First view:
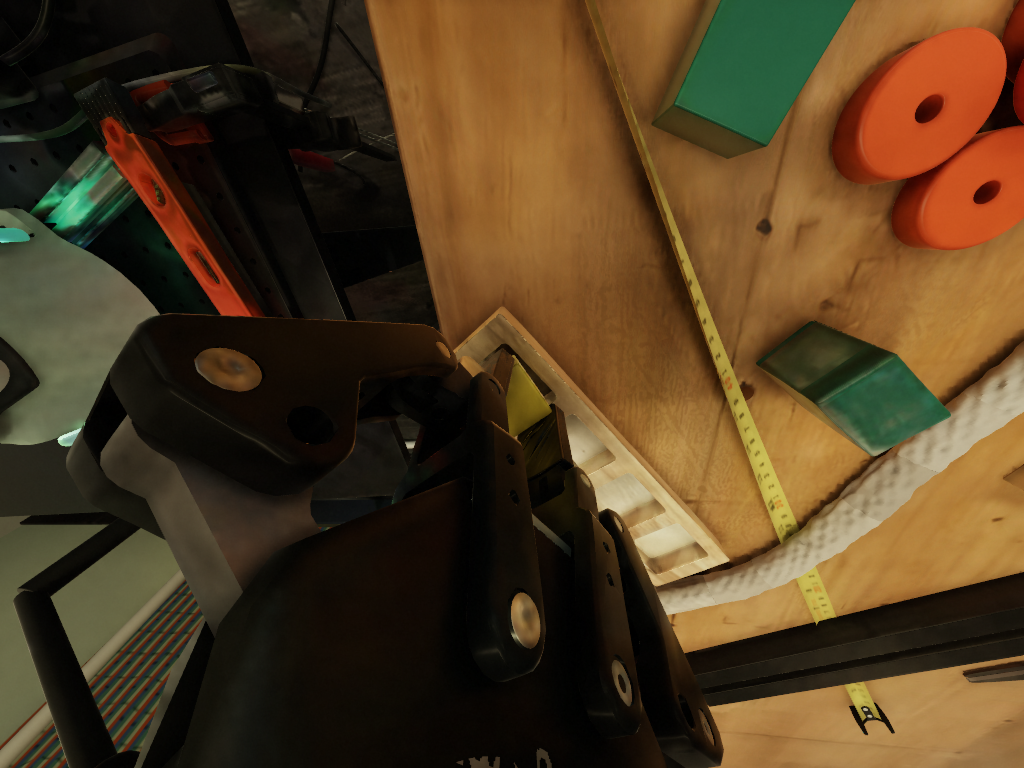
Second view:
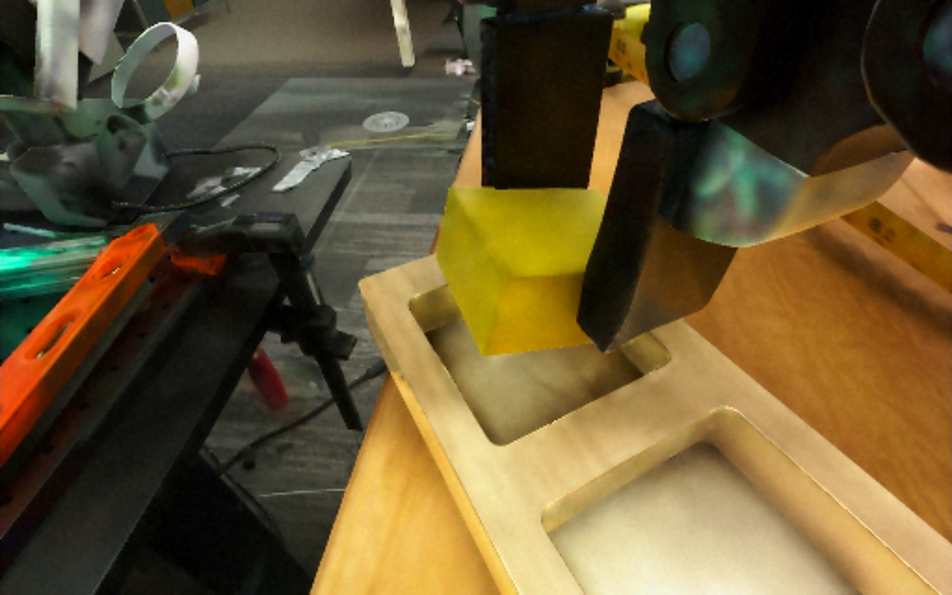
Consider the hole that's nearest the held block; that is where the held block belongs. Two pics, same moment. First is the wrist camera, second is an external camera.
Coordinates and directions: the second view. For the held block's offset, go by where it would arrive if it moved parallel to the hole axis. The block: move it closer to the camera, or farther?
Closer

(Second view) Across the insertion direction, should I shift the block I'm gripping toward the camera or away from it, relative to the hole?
I should shift it toward the camera.

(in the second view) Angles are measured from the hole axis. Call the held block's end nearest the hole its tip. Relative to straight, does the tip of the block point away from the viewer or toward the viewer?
toward

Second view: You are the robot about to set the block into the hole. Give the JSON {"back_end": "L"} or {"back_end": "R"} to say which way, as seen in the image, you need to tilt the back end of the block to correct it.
{"back_end": "L"}

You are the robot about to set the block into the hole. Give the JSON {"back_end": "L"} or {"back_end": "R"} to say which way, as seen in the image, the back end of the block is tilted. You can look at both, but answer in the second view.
{"back_end": "R"}

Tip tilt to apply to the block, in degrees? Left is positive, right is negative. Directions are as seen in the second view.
-13°

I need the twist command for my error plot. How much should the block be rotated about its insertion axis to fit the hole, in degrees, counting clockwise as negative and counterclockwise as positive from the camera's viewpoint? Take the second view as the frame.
8°
